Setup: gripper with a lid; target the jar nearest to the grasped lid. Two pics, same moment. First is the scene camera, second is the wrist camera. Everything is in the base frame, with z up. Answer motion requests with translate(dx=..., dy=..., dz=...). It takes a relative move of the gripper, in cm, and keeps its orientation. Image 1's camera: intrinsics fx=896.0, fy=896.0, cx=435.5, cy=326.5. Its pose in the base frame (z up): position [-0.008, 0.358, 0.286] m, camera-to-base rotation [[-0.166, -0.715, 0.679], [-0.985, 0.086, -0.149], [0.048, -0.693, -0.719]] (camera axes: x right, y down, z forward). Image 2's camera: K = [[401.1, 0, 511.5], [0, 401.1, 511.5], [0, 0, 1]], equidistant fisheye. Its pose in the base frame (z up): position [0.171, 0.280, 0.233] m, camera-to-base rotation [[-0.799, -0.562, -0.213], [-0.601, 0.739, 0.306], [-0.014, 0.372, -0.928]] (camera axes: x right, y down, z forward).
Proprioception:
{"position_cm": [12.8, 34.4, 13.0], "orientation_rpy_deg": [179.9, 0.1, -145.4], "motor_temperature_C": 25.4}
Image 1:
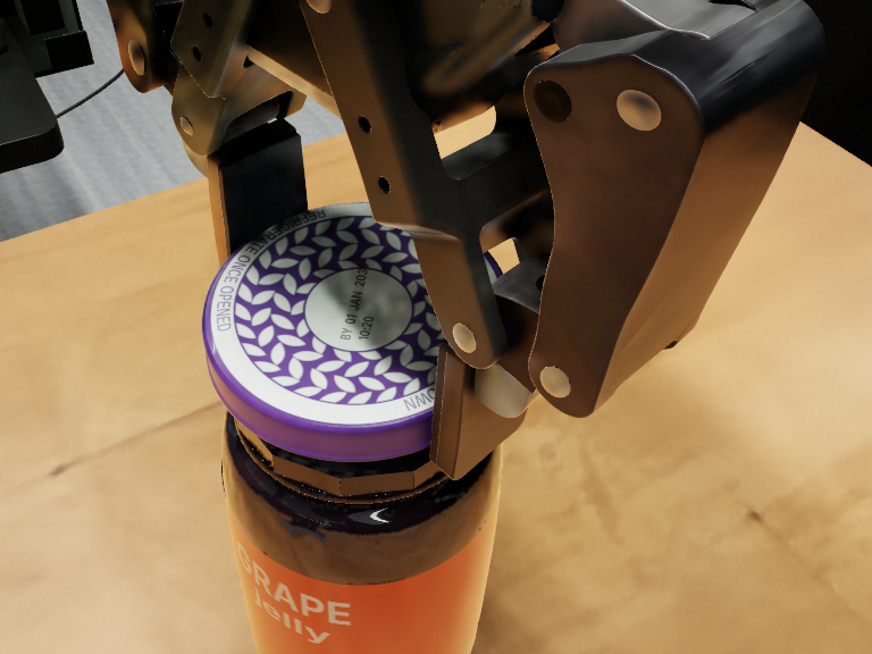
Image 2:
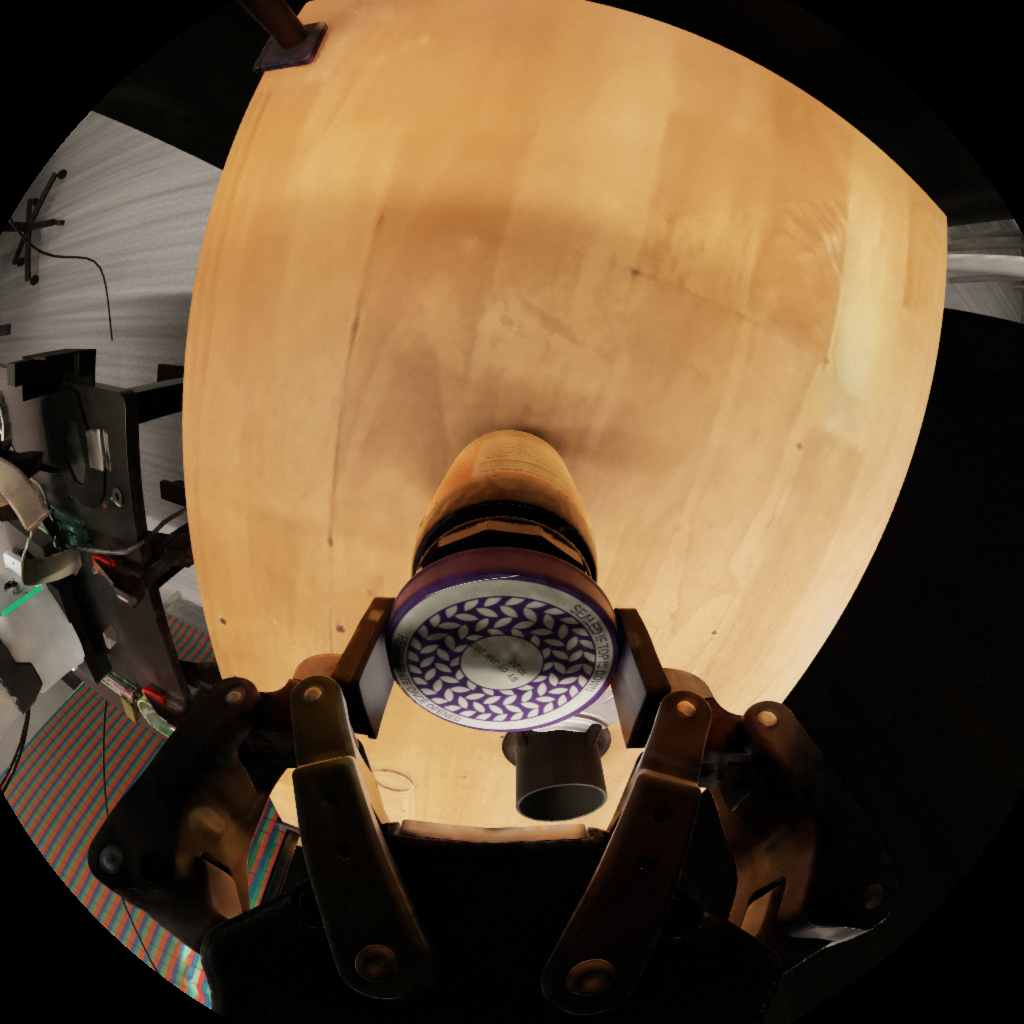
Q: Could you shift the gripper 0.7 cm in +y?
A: translate(dx=0.0, dy=0.7, dz=0.0)
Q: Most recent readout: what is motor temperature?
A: 25.4 C
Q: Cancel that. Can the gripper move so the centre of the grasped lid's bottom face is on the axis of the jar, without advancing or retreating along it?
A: translate(dx=0.1, dy=0.0, dz=0.0)
